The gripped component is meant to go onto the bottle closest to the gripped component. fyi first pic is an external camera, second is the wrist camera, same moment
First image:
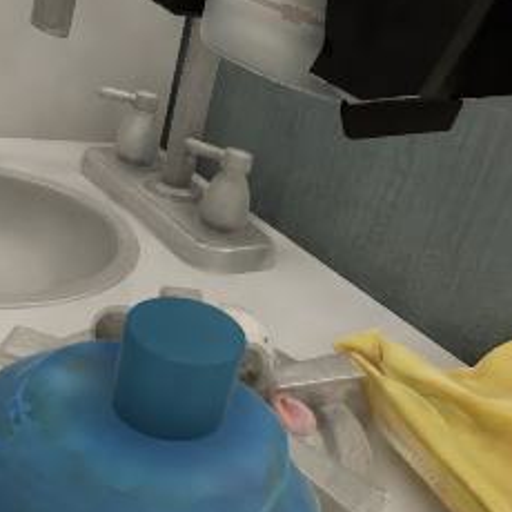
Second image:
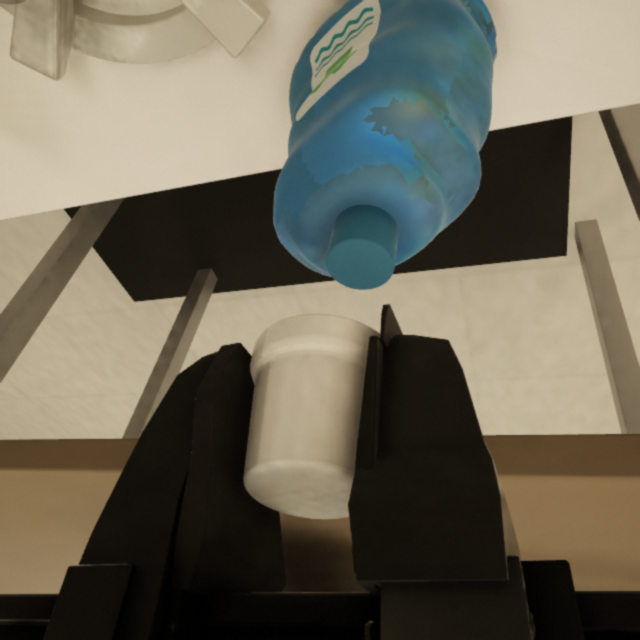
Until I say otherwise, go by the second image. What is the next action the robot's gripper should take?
Swing the gripped component's rear end 3° left, pivoting on its leading end. Move the gripped component 3 mm right and 7 mm away from the camera. Then guide it straight on.
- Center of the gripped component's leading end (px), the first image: x=307, y=71
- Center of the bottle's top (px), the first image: x=188, y=326
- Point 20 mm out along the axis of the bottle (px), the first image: x=226, y=177
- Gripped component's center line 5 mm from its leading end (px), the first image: x=321, y=25
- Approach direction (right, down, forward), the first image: [-0.29, 0.85, 0.45]
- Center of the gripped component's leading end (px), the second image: x=325, y=360
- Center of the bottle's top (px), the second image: x=359, y=266
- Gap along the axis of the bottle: 33 mm
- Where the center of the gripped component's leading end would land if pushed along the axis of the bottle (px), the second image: x=349, y=238
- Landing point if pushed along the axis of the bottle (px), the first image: x=235, y=315
